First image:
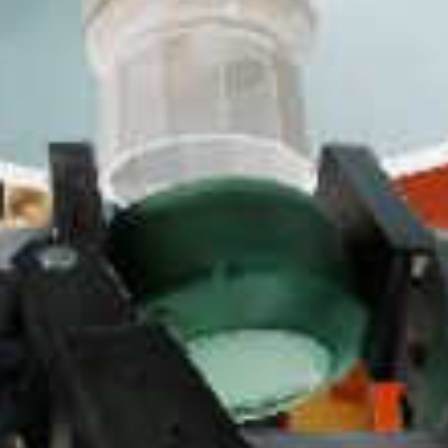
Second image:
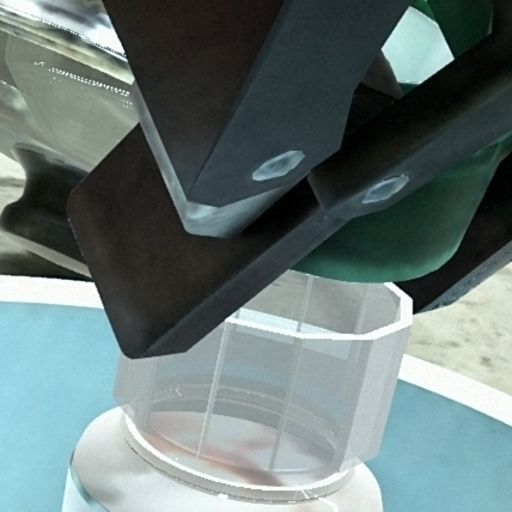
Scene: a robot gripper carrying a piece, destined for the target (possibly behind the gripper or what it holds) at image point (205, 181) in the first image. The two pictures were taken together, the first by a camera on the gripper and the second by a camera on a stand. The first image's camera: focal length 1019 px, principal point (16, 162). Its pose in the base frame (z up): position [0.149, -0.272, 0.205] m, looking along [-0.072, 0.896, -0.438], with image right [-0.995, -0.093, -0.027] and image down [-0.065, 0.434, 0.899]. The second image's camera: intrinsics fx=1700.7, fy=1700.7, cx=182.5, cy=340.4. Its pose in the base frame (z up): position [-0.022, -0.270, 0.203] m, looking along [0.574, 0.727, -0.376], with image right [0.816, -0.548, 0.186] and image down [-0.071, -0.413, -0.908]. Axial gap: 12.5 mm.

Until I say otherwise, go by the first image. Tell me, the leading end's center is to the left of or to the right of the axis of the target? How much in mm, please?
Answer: Left, 0.1 mm
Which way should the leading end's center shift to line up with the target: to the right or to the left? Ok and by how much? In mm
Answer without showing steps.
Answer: Right, 0.1 mm
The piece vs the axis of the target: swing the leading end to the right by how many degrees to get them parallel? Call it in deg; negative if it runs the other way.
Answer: +7.8
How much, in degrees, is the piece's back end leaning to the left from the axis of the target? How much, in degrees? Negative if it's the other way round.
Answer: -7.8
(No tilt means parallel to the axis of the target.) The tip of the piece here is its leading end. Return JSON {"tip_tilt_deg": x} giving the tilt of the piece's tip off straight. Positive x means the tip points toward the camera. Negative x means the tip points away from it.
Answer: {"tip_tilt_deg": -14.2}
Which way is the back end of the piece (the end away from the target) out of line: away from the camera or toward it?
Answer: Toward it
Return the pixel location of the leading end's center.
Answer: (208, 252)
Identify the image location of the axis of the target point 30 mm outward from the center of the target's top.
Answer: (215, 360)
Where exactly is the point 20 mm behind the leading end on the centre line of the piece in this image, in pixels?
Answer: (233, 362)
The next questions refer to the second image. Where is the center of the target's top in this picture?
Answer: (276, 281)
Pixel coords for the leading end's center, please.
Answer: (300, 185)
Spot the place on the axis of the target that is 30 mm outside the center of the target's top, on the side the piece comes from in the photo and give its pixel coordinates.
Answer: (330, 40)
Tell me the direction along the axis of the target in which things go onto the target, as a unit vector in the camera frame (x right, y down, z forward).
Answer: [-0.19, 0.91, 0.38]
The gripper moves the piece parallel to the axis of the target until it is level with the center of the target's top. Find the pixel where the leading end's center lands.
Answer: (278, 281)
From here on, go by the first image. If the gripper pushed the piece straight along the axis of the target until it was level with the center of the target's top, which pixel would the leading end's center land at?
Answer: (204, 181)
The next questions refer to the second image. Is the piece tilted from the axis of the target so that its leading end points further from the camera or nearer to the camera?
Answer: Further
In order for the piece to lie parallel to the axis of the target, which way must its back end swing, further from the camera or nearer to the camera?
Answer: Further
